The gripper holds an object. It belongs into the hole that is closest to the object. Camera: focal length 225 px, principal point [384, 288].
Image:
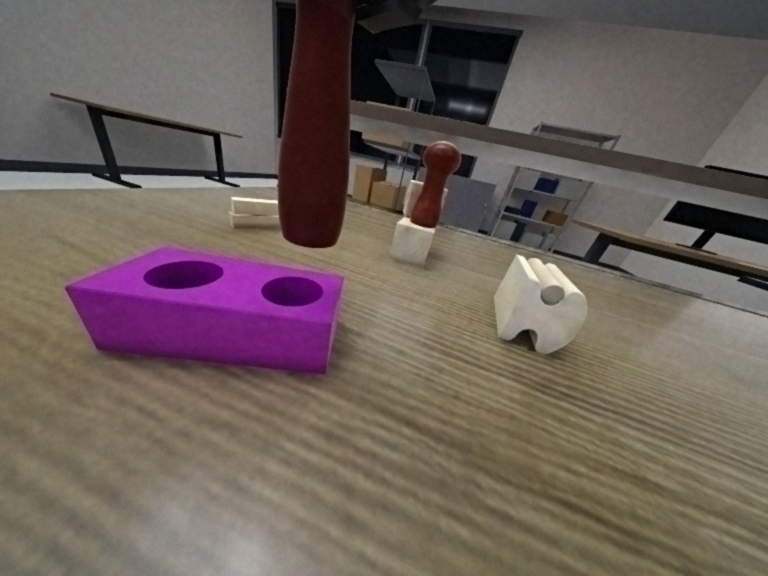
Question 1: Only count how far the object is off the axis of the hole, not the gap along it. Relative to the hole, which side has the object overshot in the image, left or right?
Right

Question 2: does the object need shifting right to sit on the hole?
no

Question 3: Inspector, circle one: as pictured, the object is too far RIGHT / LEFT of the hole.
Right

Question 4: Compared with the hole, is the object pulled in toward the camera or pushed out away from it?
Pushed out

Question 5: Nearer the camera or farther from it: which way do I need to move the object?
Nearer the camera.
